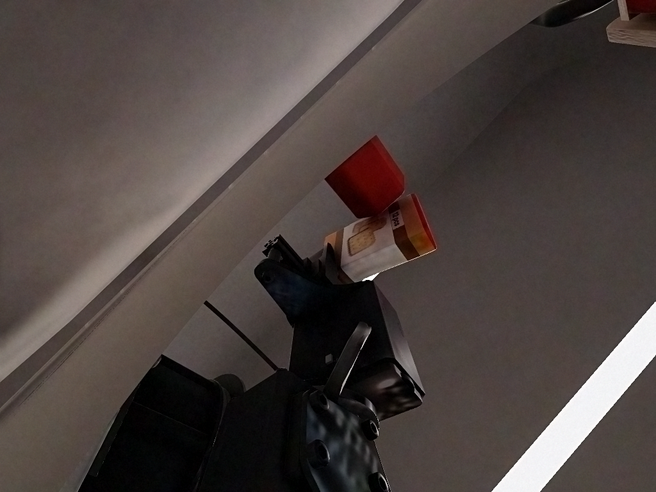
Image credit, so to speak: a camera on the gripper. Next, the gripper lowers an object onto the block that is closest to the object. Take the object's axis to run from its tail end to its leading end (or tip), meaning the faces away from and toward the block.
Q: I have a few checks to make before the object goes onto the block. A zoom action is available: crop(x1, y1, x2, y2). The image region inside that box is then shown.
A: crop(290, 160, 450, 320)
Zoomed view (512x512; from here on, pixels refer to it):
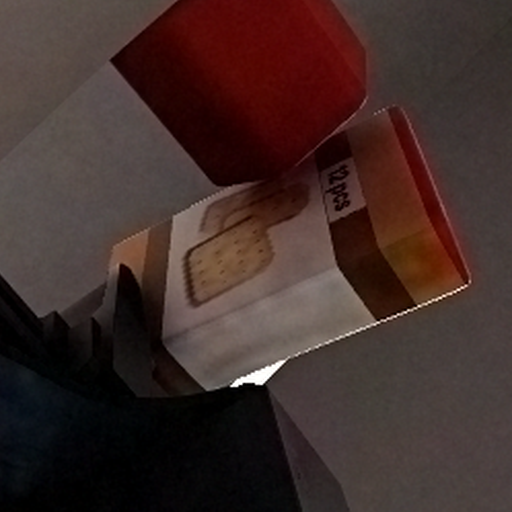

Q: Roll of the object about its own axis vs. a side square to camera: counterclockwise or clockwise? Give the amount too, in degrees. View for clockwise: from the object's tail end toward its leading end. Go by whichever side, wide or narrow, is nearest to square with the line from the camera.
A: counterclockwise, 18 degrees

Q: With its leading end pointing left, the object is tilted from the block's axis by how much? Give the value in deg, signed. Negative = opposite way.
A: -5

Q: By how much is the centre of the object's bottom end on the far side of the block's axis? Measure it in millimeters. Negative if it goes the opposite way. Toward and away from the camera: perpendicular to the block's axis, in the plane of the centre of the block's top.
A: -18.2

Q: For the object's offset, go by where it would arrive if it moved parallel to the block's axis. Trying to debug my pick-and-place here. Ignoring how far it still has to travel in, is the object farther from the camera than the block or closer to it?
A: Closer

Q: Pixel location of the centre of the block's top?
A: (291, 121)

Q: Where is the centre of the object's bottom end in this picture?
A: (242, 234)

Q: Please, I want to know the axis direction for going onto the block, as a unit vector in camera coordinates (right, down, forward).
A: [-0.64, -0.66, -0.40]

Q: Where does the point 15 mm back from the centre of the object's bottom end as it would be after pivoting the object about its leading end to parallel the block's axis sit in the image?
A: (283, 281)

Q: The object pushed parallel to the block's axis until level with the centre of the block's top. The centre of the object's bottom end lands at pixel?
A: (227, 216)

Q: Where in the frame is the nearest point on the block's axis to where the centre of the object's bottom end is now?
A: (304, 138)
